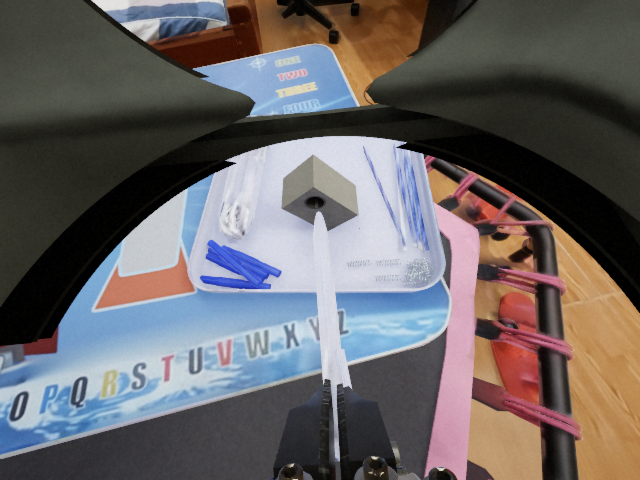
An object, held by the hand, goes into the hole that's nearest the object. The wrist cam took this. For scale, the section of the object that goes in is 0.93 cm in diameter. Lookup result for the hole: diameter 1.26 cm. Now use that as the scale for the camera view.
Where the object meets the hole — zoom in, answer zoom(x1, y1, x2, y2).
zoom(270, 170, 370, 270)
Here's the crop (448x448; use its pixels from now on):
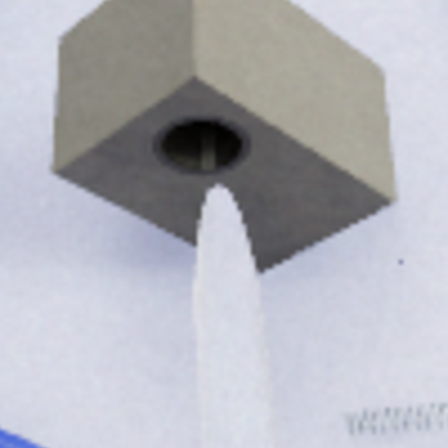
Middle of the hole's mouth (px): (201, 146)
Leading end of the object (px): (218, 193)
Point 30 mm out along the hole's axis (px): (203, 313)
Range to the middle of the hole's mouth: 19.1 cm
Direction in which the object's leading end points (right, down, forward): [-0.07, -0.82, 0.57]
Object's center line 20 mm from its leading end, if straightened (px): (221, 310)
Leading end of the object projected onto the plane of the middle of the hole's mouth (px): (217, 129)
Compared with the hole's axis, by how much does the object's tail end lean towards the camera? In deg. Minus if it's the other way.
6
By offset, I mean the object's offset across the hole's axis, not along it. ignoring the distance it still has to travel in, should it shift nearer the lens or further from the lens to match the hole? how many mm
further from the lens, 4 mm
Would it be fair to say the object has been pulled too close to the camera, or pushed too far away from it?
pulled
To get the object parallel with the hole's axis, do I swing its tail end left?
Yes
